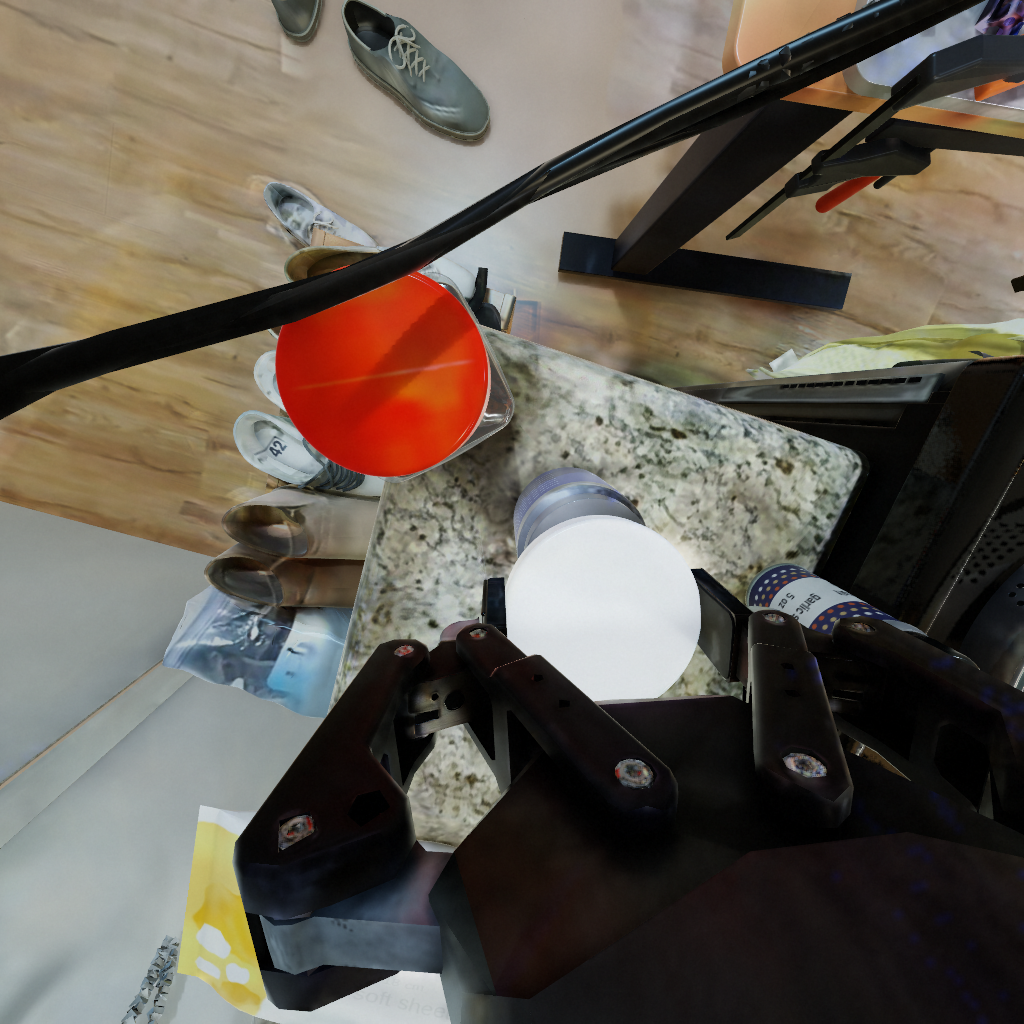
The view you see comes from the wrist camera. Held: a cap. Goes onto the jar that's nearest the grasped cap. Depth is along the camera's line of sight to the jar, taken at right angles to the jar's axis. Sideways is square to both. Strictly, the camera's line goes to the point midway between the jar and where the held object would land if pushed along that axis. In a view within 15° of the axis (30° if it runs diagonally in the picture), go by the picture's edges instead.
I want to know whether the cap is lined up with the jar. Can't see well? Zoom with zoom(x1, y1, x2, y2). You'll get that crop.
zoom(380, 450, 690, 760)
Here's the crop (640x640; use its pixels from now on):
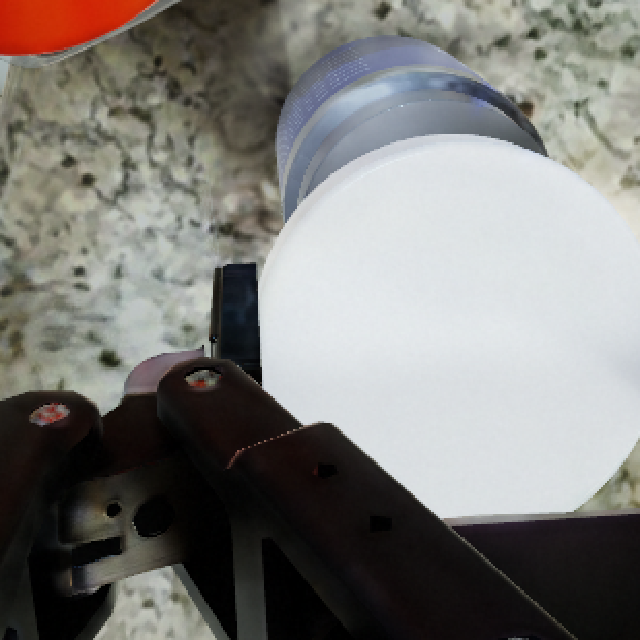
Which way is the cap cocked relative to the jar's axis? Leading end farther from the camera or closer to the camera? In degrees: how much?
10° farther
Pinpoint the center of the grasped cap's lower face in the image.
[446, 328]
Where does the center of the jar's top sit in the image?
[431, 229]
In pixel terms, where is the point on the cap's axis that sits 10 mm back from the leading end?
[459, 345]
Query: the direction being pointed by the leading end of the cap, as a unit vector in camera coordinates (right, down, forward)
[-0.01, -0.05, 1.00]
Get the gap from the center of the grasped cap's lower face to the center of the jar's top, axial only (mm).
47
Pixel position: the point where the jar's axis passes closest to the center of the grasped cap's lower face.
[487, 324]
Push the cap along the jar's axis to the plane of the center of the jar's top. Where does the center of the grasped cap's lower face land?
[400, 232]
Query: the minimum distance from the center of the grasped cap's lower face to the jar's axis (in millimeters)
7
